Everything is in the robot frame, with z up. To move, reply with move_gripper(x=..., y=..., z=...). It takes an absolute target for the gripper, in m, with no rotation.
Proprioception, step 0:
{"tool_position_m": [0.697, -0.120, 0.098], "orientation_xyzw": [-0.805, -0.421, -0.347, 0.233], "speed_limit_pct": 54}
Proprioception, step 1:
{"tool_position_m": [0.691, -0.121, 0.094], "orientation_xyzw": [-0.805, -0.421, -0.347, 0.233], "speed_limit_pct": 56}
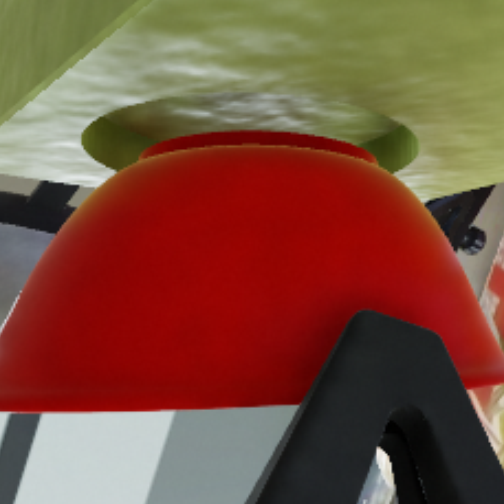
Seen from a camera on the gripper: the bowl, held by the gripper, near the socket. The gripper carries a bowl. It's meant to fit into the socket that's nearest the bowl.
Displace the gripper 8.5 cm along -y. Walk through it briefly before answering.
Now at [0.691, -0.121, 0.094]
Move by [0.000, -0.085, 0.000]
x: 0.691 + 0.000 = 0.691
y: -0.121 - 0.085 = -0.206
z: 0.094 + 0.000 = 0.094
So: move_gripper(x=0.691, y=-0.206, z=0.094)

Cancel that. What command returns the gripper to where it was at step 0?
move_gripper(x=0.697, y=-0.120, z=0.098)

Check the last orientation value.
[-0.805, -0.421, -0.347, 0.233]
